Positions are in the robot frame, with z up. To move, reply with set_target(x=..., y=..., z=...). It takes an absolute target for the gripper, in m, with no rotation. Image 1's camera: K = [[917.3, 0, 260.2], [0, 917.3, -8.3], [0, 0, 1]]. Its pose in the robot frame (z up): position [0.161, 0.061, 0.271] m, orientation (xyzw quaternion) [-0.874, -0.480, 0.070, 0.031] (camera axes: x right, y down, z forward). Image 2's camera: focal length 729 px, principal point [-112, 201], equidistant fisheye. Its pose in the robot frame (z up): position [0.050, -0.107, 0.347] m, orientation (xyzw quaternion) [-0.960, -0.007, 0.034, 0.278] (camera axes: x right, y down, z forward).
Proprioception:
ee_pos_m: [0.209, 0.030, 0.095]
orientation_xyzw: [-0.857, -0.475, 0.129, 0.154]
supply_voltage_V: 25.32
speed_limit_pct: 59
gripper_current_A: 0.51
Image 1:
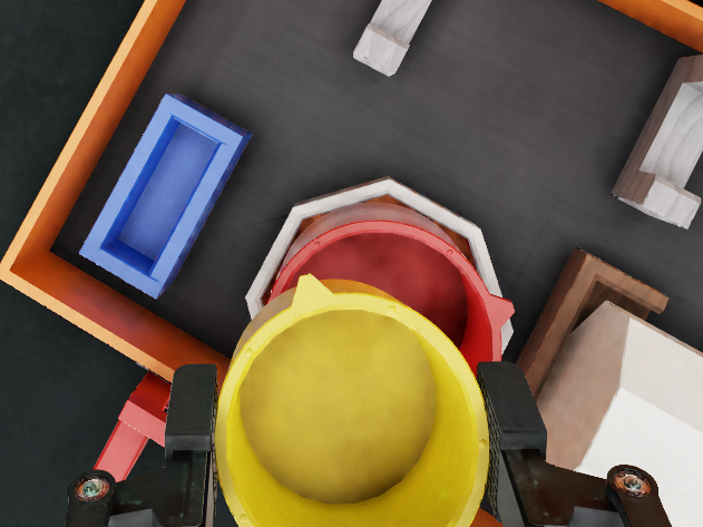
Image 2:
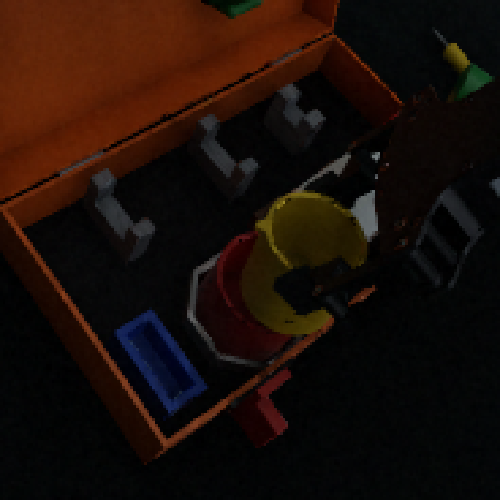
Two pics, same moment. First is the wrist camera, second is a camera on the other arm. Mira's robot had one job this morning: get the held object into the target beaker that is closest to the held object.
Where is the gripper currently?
[0.209, 0.030, 0.095]
